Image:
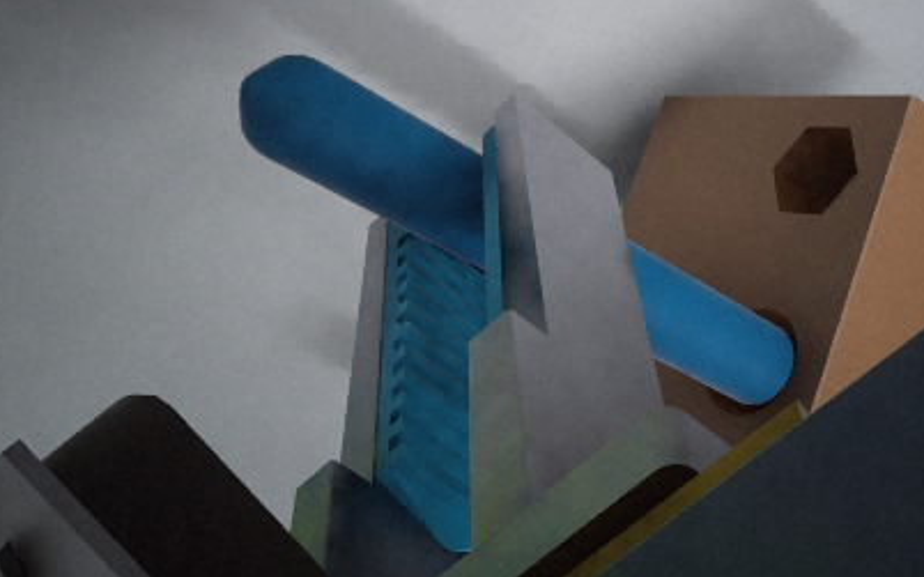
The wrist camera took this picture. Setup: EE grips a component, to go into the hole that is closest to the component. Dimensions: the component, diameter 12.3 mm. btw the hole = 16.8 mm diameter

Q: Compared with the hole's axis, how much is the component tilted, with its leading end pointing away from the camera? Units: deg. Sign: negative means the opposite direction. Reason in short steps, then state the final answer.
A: If it were straight, the component would be seen about 43° from end-on
It's seen about 41° from end-on
Its rear end leans 43 - 41 = 2° towards the camera, so its leading end points away from the camera
So: 2
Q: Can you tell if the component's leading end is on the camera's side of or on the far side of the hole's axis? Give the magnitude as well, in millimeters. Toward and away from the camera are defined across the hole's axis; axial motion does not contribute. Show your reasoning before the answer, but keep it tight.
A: Leading end at [760, 365], hole at [750, 361]
Gap along the axis ≈ 1.1 mm
Pushed straight in, it lands at [764, 367]
Its miss has a component of 15.2 px towards the camera
Scale that way ≈ 4.98 px/mm
Offset = 15.2 / 4.98 = 3.1 mm
So: camera's side, 3.1 mm
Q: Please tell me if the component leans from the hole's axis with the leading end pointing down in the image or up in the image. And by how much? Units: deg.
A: up, 1 degree
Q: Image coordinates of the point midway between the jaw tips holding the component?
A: [489, 203]
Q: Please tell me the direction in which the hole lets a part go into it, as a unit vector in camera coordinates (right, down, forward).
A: [0.65, 0.42, 0.63]
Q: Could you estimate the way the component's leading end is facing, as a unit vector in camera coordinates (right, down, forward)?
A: [0.64, 0.39, 0.66]
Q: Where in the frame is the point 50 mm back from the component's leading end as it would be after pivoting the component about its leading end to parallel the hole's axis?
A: [525, 226]
